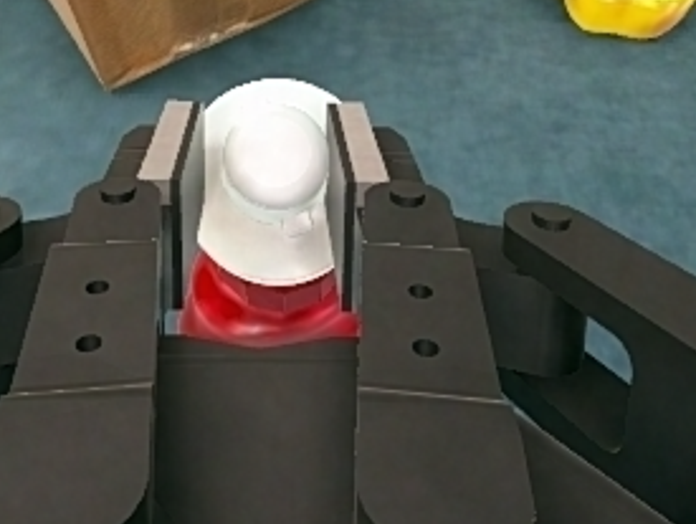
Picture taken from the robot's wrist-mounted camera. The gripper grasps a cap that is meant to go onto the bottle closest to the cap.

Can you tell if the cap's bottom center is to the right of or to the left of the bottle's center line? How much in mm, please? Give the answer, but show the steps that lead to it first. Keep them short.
Bottom at (278, 187), bottle at (280, 222)
Gap along the axis ≈ 28.0 mm
Pushed straight on, it lands at (279, 237)
Its miss has a component of 1.1 px left
Scale that way ≈ 3.96 px/mm
Offset = 1.1 / 3.96 = 0.3 mm
Answer: left, 0.3 mm

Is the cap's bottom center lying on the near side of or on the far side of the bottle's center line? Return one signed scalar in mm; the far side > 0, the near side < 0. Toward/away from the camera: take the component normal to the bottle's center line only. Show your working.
Bottom at (278, 187), bottle at (280, 222)
Gap along the axis ≈ 28.0 mm
Pushed straight on, it lands at (279, 237)
Its miss has a component of 15.1 px to the near side
Scale that way ≈ 3.78 px/mm
Offset = 15.1 / 3.78 = 4.0 mm
Answer: -4.0

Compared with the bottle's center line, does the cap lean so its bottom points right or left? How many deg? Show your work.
Bottom at (278, 187)
30 mm back along its center line: (276, 158)
If it were straight, that would be at (276, 116)
The difference has a component of 1.2 px left
At about 5.2 px/mm, that's 1.2 / 5.2 = 0.2 mm
Its tail end leans asin(0.2 / 30) = 0° that way
Answer: 0 degrees

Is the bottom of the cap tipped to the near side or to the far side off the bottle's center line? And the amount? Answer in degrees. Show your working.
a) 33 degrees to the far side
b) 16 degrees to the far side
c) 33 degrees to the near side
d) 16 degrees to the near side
If it were straight, the cap would be seen about 26° from end-on
It's seen about 10° from end-on
Its tail end leans 26 - 10 = 16° to the near side, so its bottom points to the far side
Answer: b
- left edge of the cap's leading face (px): (184, 189)
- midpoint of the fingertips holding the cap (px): (264, 163)
